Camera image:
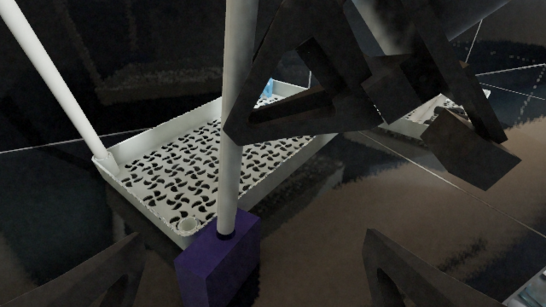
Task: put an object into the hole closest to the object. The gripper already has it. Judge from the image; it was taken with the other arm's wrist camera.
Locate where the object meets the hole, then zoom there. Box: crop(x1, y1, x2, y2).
crop(180, 170, 280, 270)
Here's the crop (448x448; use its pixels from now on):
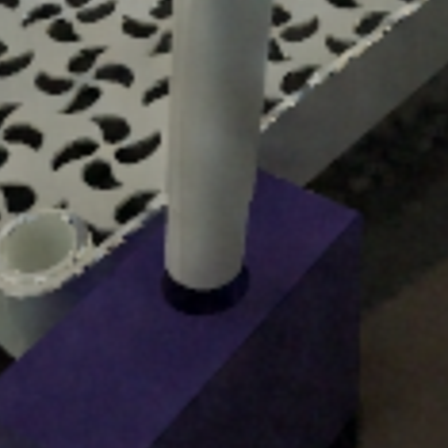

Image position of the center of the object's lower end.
(203, 264)

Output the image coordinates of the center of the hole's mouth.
(205, 281)

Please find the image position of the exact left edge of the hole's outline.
(160, 287)

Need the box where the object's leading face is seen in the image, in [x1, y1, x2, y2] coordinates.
[165, 236, 241, 293]

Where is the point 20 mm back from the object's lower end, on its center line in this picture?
(210, 176)

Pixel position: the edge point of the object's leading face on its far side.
(201, 236)

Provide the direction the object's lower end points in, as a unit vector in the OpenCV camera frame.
[-0.14, 0.85, 0.50]

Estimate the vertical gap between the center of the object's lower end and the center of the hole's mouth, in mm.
8.1

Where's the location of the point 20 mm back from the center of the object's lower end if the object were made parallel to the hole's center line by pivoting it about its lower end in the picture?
(197, 174)

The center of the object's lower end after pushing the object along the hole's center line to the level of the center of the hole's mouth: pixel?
(206, 298)

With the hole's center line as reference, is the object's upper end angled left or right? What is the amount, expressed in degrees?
6.0° right

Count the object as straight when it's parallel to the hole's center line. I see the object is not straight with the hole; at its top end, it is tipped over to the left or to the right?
It is tipped to the right.

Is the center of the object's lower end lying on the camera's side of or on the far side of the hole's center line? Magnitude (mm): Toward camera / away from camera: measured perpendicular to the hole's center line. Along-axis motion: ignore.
3.8 mm to the camera's side
